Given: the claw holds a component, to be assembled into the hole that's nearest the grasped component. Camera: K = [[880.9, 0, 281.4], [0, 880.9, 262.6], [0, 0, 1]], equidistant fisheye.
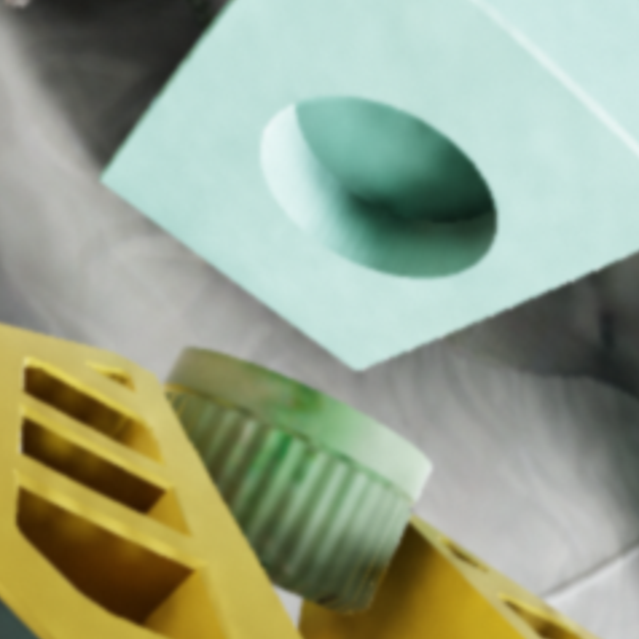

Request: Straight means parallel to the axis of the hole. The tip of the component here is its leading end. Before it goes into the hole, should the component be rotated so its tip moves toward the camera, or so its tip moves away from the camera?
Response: It should be rotated so its tip moves away from the camera.

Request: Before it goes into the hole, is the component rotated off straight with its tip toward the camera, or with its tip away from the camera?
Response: It's rotated with its tip toward the camera.

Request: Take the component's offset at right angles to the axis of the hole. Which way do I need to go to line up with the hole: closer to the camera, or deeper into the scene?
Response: Closer to the camera.

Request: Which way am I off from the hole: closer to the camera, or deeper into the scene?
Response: Deeper into the scene.

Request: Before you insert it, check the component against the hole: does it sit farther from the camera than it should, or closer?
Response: Farther

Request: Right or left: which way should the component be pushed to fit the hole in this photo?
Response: It should be pushed to the left.

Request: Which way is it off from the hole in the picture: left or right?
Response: Right
